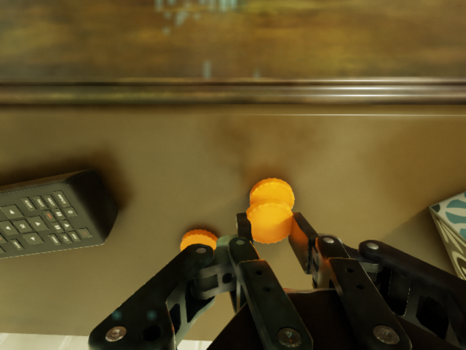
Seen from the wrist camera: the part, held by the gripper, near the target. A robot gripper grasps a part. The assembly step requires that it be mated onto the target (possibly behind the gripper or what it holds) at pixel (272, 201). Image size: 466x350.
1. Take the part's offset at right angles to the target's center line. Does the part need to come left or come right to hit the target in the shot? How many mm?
Right, 4.3 mm
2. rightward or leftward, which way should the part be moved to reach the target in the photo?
rightward
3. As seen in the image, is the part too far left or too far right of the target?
Too far left
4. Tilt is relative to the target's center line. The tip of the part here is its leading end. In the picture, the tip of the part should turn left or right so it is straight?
right
